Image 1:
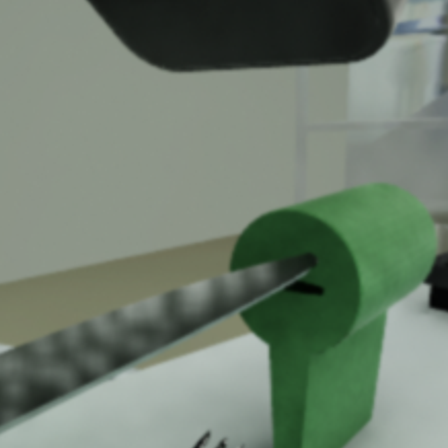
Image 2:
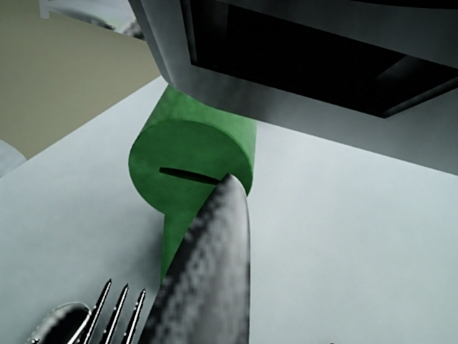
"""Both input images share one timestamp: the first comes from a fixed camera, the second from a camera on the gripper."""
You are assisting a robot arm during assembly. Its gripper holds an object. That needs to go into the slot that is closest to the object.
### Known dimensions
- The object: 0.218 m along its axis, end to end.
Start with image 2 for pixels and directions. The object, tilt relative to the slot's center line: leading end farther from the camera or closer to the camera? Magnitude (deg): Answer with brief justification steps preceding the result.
If it were straight, the object would be seen about 36° from end-on
It's seen about 36° from end-on
Its tail end leans 36 - 36 = 0°
Answer: 0°
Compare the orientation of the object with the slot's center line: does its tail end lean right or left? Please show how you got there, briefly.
Leading end at (231, 175)
30 mm back along its center line: (212, 269)
If it were straight, that would be at (217, 269)
The difference has a component of 4.3 px left
At about 5.38 px/mm, that's 4.3 / 5.38 = 0.8 mm
Its tail end leans asin(0.8 / 30) = 2° that way, so its leading end points right
Answer: left
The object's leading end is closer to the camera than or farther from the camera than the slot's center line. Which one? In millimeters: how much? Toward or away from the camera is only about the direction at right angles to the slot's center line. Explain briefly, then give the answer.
Image 2: leading end at (231, 175), slot at (189, 175)
Image 1: leading end at (312, 254), slot at (289, 285)
Let g be the gap along the axis, d the offset away from image 2's camera, and s the offset to the right in image 2
s ≈ 10.9 mm
In image 2 it looks -3.2 mm out along the axis: 0.61 g + 0.79 d - 0.06 s = -3.2
In image 1 it looks -3.7 mm across the axis (down is positive): 0.85 d + 0.53 s = -3.7
Solving: g = 10.3 mm, d = -11.1 mm
Answer: closer, 11.1 mm
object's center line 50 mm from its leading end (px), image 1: (149, 325)
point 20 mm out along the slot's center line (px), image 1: (243, 307)
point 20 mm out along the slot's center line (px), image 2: (175, 223)
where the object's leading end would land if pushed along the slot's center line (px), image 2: (235, 153)
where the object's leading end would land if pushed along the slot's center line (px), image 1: (334, 245)
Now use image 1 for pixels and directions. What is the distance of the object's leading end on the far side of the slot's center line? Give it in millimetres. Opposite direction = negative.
-15.0
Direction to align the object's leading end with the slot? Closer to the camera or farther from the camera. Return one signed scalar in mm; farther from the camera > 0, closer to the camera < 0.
15.0
